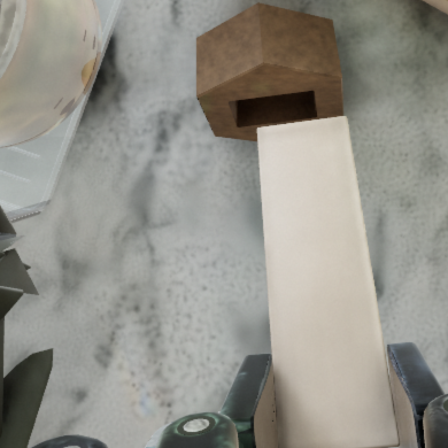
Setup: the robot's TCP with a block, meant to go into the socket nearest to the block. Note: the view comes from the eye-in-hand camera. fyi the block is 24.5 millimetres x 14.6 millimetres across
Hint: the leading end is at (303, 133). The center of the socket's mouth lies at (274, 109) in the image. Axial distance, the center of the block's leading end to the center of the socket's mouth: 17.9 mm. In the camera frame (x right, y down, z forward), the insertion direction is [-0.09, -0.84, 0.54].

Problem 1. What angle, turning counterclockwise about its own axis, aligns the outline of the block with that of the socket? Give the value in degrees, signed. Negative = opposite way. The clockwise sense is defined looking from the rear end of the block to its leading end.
-1
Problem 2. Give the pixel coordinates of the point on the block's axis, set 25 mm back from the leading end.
(313, 219)
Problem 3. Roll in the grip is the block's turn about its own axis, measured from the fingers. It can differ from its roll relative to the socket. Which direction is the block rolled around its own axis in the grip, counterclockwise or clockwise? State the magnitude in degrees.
2° counterclockwise
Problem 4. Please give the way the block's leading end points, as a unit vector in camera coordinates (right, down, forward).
[-0.09, -0.85, 0.53]
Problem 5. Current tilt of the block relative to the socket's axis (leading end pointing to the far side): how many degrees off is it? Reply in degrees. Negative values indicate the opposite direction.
-1
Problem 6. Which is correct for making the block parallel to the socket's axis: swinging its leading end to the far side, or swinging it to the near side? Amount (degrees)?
1° to the far side
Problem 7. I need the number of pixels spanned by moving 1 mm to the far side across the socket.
1.6
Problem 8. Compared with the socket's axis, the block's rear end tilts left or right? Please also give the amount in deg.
0°
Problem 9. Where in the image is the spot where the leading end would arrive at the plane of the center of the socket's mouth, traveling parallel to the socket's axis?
(297, 80)
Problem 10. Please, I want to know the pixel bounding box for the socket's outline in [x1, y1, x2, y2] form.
[227, 90, 317, 127]
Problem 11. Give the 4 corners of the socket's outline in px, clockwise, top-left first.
(227, 101), (314, 90), (317, 117), (237, 127)
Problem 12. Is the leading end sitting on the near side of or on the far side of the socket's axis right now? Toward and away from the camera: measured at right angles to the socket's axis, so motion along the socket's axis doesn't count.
Near side
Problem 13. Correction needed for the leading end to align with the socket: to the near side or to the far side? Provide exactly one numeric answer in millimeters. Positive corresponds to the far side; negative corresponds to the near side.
16
